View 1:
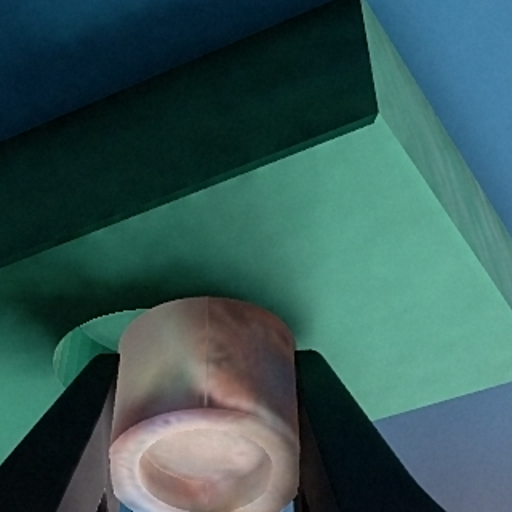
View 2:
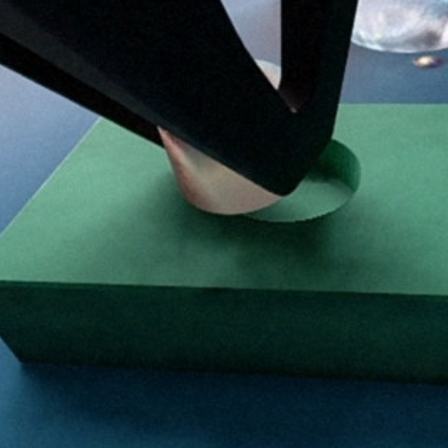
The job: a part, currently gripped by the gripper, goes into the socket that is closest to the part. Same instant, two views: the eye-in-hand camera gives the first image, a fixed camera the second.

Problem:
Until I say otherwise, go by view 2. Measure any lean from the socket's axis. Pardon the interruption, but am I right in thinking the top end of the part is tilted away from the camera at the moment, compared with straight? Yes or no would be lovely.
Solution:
No
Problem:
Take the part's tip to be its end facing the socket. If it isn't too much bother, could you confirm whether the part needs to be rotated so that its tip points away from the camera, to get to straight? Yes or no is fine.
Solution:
No
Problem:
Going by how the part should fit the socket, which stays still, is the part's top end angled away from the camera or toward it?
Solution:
The top end is angled 4 degrees toward the camera.
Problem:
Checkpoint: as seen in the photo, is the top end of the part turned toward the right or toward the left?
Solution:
left
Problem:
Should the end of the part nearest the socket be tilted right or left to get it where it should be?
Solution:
left
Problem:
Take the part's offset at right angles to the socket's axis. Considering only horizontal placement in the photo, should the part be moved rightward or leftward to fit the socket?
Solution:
It should be moved rightward.
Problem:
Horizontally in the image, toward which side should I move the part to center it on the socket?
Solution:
The right.
